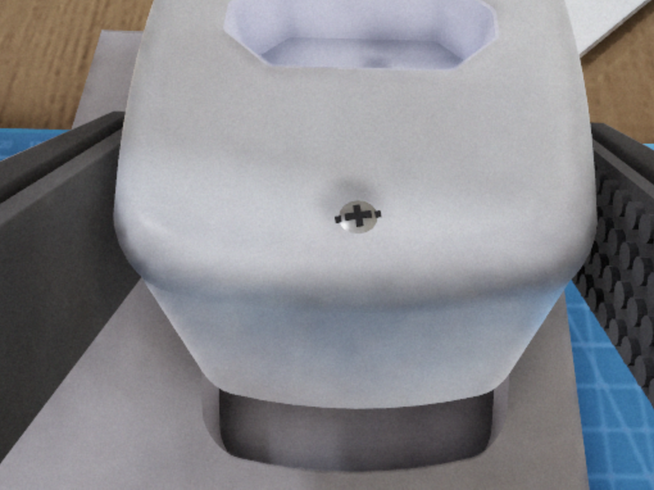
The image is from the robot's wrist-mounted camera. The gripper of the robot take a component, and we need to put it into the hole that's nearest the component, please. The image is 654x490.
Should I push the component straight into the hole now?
Not yet. Swing the component's upper end 5 degrees to the near side, pivoting on its bottom. Move the component 5 mm to the near side. Then push it straight in.
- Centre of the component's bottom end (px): (360, 206)
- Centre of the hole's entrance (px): (358, 262)
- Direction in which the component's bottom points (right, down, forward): [-0.04, 0.58, 0.82]
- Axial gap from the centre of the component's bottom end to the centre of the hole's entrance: 15 mm
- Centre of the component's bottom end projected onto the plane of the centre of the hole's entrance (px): (360, 239)
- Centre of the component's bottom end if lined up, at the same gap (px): (358, 230)
